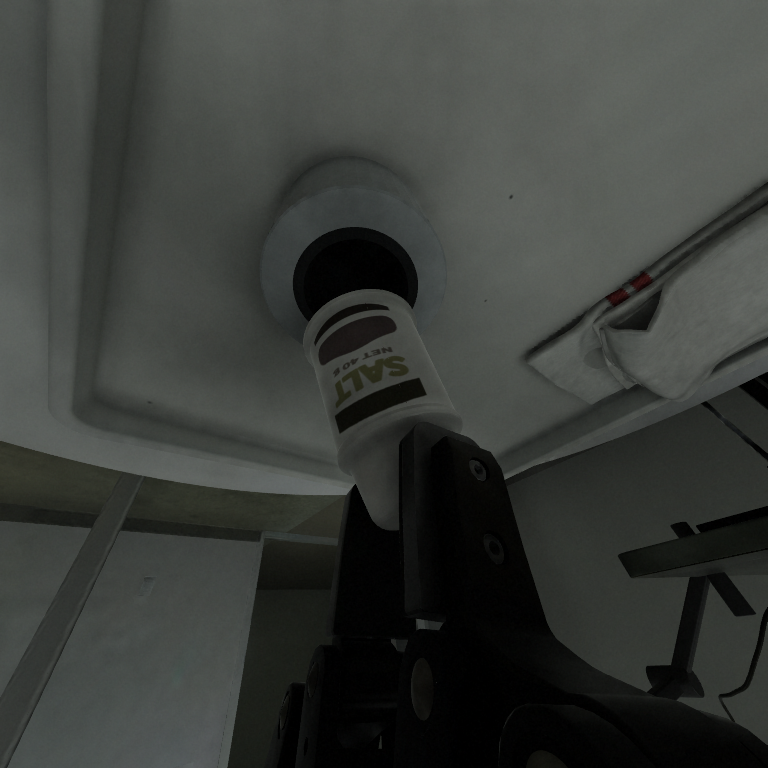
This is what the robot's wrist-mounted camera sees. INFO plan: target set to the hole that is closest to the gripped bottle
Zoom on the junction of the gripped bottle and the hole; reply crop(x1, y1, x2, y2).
crop(200, 170, 500, 470)
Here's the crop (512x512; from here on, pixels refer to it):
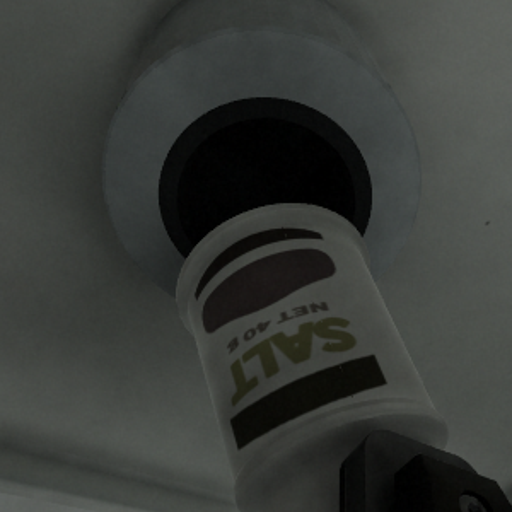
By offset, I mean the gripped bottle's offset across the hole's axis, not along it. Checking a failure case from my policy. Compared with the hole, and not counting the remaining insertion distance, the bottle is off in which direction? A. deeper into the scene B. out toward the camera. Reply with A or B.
A
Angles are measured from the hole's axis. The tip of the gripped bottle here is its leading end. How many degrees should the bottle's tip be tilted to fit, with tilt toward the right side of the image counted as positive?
12°
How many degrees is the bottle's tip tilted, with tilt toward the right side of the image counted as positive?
-12°
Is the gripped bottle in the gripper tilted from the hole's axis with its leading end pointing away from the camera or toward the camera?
Toward
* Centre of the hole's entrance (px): (268, 210)
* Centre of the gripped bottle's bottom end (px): (275, 286)
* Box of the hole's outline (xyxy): [176, 118, 355, 281]
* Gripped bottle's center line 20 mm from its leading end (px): (299, 350)
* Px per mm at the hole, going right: 3.7
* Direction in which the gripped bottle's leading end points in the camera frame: [-0.30, -0.77, 0.56]
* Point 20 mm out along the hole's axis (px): (270, 253)
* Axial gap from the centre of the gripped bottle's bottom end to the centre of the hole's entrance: 28.3 mm
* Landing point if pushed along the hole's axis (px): (270, 221)
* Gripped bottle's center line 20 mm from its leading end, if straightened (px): (280, 346)
